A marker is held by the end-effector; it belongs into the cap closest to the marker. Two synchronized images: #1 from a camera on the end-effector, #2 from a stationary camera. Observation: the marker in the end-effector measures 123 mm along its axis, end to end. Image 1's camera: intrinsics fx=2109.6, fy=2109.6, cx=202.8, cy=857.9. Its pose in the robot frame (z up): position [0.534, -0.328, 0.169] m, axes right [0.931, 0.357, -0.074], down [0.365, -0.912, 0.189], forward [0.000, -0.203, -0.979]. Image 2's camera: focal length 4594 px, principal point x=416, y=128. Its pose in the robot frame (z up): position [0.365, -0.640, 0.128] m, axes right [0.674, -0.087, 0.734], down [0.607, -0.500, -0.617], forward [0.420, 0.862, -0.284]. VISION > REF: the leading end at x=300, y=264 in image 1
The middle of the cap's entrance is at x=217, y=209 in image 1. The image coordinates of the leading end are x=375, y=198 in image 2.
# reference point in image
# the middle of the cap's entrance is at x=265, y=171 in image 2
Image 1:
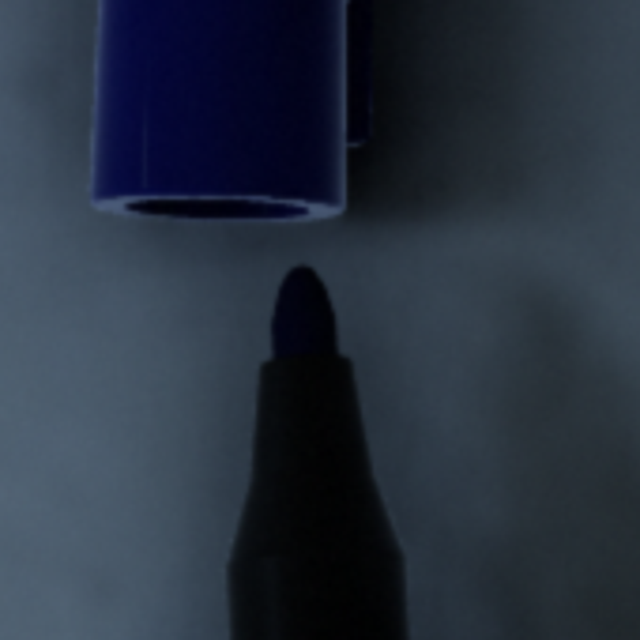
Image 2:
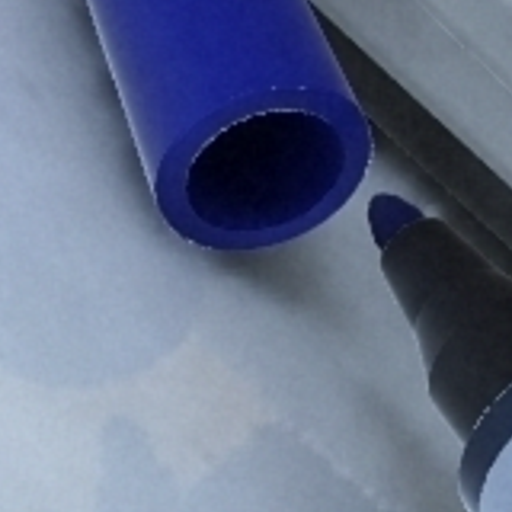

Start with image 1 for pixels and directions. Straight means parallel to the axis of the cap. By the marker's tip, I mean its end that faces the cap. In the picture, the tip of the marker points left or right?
left

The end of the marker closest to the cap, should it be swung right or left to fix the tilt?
It should be swung right.
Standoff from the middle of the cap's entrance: 4.2 mm

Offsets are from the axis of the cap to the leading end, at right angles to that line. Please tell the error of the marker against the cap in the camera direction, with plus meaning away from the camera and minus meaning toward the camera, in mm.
-5.6 mm

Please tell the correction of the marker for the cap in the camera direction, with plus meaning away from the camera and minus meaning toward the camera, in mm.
+5.6 mm
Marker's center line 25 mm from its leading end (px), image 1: x=318, y=619
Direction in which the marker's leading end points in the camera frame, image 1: [-0.05, -1.00, -0.02]
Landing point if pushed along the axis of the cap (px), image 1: x=302, y=202
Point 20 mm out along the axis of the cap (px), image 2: x=337, y=343
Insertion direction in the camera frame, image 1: [0.03, -0.98, -0.19]

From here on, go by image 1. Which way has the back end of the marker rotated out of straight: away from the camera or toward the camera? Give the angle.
Toward the camera, 10°

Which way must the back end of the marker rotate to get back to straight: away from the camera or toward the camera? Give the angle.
Away from the camera, 10°
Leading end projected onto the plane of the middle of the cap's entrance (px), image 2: x=360, y=163

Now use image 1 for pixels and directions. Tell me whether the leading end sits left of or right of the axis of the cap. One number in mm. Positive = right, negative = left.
+6.1

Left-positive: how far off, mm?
-6.1 mm
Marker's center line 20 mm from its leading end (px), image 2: x=494, y=351
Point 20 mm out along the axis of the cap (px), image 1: x=209, y=487
